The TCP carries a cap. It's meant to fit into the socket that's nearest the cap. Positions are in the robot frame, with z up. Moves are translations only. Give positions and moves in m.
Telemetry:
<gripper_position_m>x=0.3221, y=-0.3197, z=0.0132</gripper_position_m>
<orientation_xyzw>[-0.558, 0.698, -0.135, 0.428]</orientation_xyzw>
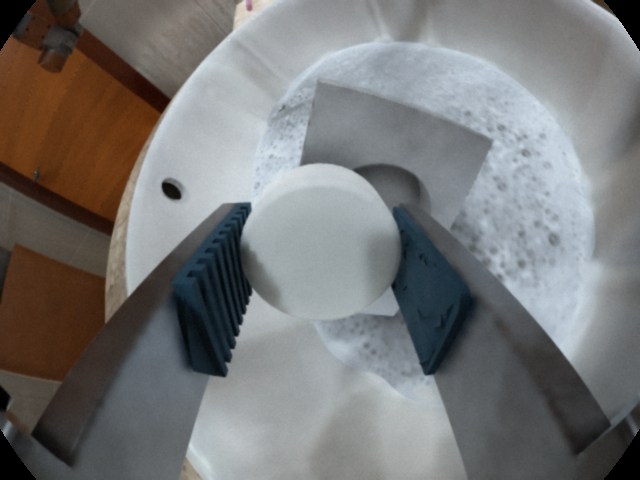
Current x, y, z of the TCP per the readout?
x=0.3221, y=-0.3197, z=0.0132
